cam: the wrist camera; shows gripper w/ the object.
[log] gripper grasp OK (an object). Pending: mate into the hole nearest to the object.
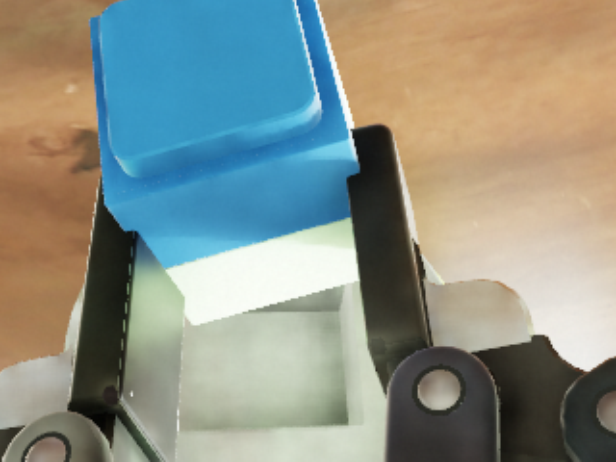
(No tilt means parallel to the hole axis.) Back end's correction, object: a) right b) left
a
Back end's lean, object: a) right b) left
b
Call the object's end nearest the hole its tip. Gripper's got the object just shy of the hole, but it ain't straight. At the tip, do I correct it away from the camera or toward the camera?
Toward
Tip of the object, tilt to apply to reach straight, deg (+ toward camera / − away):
7°
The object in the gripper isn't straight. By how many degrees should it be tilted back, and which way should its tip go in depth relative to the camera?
7°, tip toward the camera
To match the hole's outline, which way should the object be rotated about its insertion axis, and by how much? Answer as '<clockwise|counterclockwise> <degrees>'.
clockwise 7
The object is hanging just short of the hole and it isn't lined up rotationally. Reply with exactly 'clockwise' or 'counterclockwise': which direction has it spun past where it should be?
counterclockwise
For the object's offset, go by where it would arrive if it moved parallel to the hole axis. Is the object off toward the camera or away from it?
away
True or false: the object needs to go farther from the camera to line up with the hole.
False
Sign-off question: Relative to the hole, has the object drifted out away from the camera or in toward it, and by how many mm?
Out away from the camera, 5.6 mm
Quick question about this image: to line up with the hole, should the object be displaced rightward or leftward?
It should be displaced rightward.
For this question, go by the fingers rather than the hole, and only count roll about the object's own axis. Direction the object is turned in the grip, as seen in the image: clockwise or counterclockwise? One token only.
counterclockwise
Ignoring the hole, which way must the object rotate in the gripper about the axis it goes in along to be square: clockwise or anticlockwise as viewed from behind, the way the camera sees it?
clockwise
